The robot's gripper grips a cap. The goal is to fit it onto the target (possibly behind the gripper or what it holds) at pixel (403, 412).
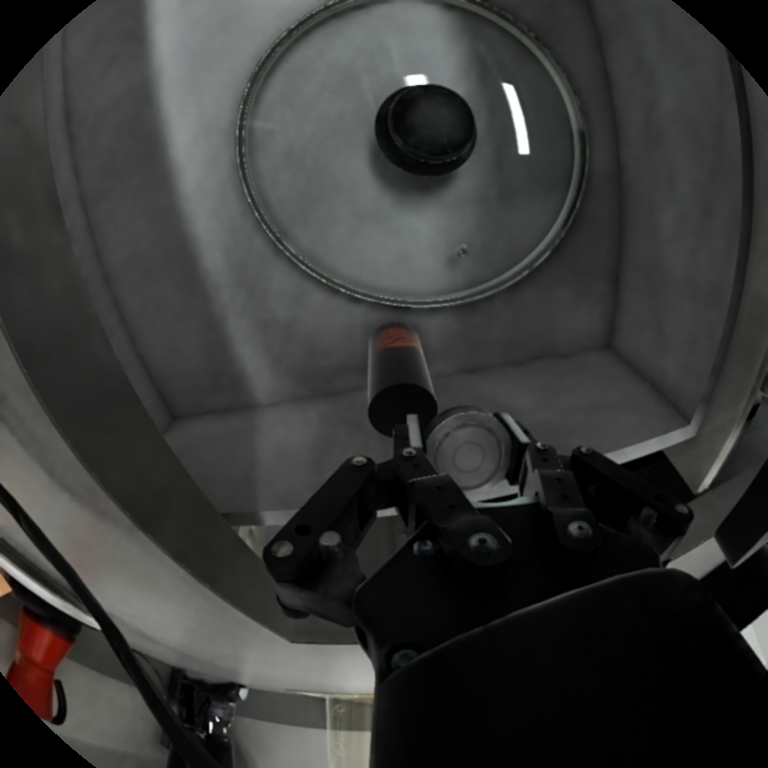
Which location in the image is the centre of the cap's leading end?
(462, 447)
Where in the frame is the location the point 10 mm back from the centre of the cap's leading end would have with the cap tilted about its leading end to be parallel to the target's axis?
(467, 462)
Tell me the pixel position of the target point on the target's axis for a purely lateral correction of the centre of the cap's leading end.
(409, 464)
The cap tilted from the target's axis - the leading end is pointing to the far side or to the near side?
Far side
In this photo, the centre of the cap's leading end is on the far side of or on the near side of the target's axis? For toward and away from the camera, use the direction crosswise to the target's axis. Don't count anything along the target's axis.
Near side
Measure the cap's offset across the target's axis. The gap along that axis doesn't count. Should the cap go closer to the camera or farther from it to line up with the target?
Farther
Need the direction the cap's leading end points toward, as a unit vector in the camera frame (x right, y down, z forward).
[0.01, -0.17, 0.99]
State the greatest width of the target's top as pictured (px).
71 px
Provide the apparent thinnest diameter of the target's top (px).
56 px
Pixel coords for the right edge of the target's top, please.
(437, 405)
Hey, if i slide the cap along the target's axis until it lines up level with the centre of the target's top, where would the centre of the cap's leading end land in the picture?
(447, 397)
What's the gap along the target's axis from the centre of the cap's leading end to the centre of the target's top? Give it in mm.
39.9 mm
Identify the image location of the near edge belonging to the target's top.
(395, 384)
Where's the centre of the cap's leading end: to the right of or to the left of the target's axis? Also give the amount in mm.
Right, 26.2 mm
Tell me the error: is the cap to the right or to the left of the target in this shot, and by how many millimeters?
To the right, 26.2 millimeters
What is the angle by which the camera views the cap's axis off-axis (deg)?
24.2°
